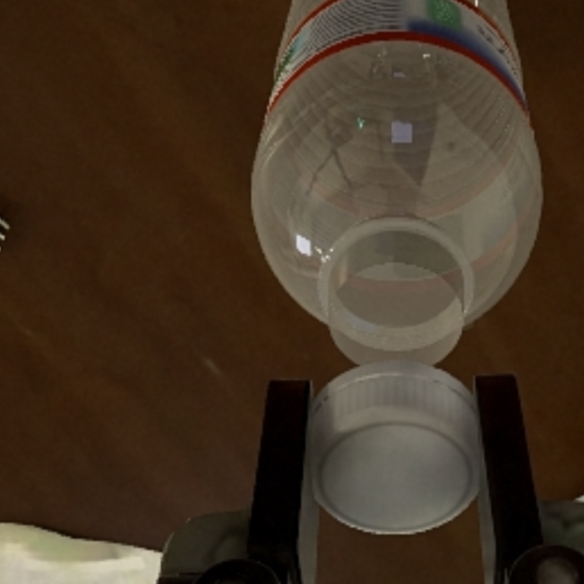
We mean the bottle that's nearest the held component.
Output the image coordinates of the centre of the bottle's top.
(395, 320)

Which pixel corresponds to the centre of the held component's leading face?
(394, 427)

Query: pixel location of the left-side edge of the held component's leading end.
(307, 426)

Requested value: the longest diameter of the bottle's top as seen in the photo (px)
137

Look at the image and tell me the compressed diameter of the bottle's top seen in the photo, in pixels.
112

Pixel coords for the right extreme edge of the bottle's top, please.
(464, 321)

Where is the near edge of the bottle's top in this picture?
(396, 262)

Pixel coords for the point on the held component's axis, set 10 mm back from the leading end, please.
(395, 470)

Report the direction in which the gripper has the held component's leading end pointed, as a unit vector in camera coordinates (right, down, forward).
[-0.02, -0.60, 0.80]

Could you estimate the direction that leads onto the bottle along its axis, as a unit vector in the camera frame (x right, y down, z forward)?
[-0.01, -0.57, 0.82]

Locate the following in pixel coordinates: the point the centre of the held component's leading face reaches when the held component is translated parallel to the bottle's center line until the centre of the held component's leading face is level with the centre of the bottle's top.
(395, 338)

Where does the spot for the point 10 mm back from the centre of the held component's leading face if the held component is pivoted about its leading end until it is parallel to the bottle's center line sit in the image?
(394, 468)

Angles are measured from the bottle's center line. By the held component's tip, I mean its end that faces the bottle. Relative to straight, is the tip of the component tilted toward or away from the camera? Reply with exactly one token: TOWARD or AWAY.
TOWARD

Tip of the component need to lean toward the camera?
No

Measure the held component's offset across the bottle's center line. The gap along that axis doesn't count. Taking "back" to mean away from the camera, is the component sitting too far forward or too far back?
too far back
